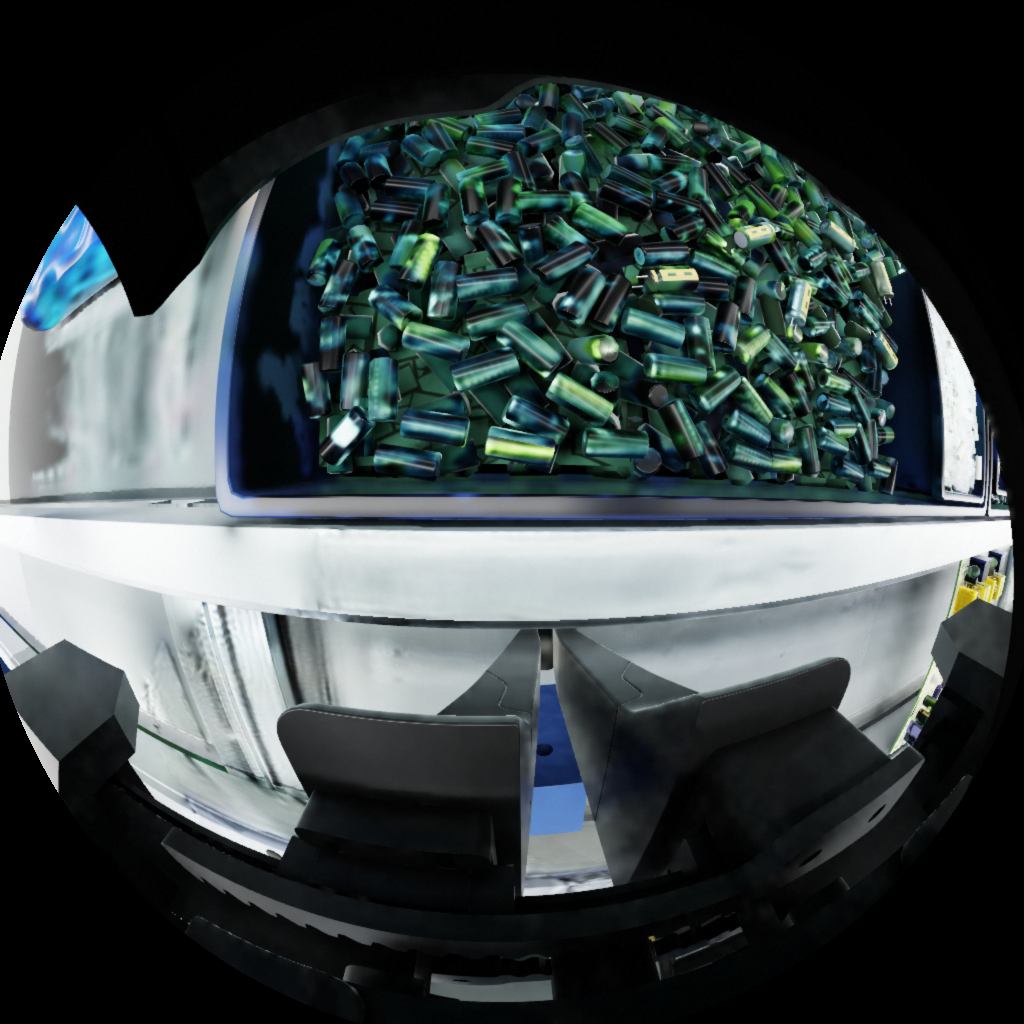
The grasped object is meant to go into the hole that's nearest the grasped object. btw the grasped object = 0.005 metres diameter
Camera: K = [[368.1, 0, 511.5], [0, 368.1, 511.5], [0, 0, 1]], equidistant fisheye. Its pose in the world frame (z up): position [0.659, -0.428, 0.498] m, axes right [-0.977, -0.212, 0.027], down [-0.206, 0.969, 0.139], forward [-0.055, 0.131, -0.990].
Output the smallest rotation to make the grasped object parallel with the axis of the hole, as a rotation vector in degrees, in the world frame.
[-15, -4, 1]

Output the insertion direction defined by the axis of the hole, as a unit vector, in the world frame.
[-0.25, 0.97, 0.00]

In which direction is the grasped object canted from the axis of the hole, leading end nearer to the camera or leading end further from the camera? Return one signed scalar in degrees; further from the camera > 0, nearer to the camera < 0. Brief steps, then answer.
If it were straight, the grasped object would be seen about 57° from end-on
It's seen about 73° from end-on
Its rear end leans 73 - 57 = 16° further from the camera, so its leading end points nearer to the camera
Answer: -16

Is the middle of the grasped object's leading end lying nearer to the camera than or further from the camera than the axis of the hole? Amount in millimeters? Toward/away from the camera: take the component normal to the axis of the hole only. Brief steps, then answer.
Leading end at (545, 668), hole at (543, 749)
Gap along the axis ≈ 39.8 mm
Pushed straight in, it lands at (545, 758)
Its miss has a component of 9.1 px nearer to the camera
Scale that way ≈ 1.9 px/mm
Offset = 9.1 / 1.9 = 4.8 mm
Answer: 4.8 mm nearer

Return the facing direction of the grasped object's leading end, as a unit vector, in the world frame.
[-0.22, 0.94, 0.26]
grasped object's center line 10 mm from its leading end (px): (544, 635)
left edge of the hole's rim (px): (533, 749)
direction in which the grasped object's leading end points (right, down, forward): [0.03, 0.99, -0.13]
